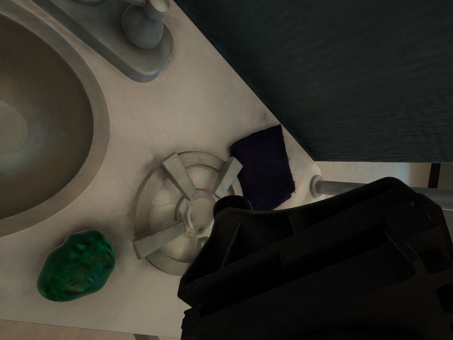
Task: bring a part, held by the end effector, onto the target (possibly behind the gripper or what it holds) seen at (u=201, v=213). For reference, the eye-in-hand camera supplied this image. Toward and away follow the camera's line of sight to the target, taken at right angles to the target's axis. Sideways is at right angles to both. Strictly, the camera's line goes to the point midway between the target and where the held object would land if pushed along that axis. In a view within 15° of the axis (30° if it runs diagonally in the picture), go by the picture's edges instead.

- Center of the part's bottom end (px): (231,206)
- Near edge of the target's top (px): (186,209)
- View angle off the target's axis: 33.3 degrees
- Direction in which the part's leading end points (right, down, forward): [-0.08, -0.52, 0.85]
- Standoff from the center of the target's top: 43 mm
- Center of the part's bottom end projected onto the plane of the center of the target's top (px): (206,200)
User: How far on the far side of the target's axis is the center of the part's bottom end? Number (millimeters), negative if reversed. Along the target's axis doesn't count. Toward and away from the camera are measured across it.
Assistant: 1
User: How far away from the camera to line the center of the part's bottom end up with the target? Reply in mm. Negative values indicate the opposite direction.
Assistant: -1
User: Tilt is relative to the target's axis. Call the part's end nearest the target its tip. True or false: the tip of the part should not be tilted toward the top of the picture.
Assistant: True
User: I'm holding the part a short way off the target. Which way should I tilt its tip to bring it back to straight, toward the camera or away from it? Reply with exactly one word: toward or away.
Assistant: toward
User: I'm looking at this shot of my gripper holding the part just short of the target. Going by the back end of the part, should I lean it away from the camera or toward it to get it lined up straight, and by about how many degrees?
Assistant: Away from the camera, 19.4°
